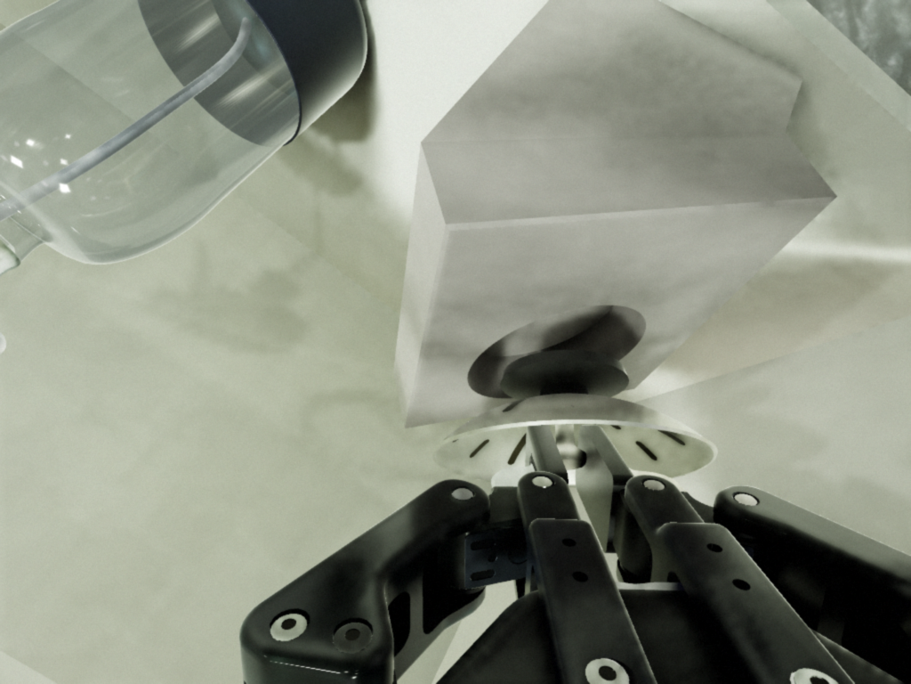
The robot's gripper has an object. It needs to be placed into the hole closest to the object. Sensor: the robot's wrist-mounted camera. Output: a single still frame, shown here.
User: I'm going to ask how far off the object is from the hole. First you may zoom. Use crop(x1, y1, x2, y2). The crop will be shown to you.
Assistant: crop(340, 160, 660, 480)
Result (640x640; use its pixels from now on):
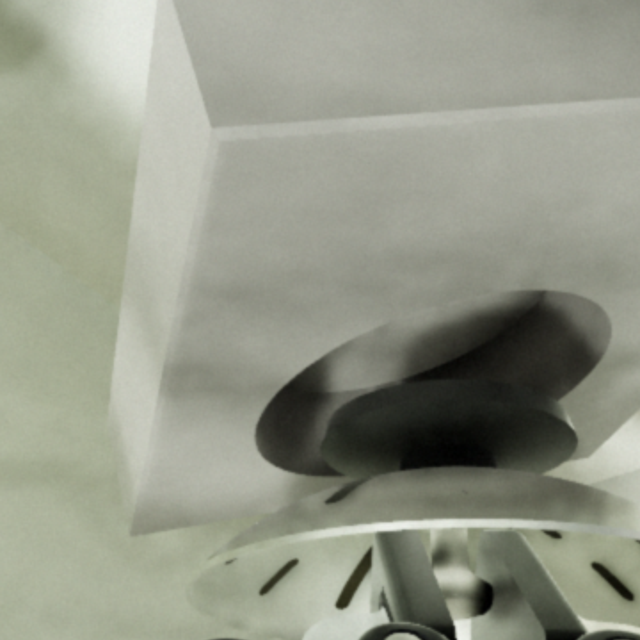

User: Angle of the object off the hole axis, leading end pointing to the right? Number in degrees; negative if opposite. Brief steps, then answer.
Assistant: Leading end at x=445, y=429
30 mm back along its center line: x=454, y=608
If it were straight, that would be at x=509, y=600
The difference has a component of 54.0 px to the left
At about 6.51 px/mm, that's 54.0 / 6.51 = 8.3 mm
Its rear end leans asin(8.3 / 30) = 16° that way, so its leading end points to the right
=> 16

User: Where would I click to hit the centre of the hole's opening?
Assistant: x=431, y=395

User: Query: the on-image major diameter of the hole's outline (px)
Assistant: 374 px

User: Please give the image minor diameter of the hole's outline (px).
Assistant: 145 px

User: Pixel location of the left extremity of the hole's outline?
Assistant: x=261, y=456

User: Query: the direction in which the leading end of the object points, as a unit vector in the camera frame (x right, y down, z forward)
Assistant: [0.04, -0.90, 0.43]

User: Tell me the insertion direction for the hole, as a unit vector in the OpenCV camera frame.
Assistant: [-0.24, -0.85, 0.47]

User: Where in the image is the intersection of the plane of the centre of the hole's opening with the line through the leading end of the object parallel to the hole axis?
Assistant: x=431, y=393

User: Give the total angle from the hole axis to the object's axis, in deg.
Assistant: 16 deg
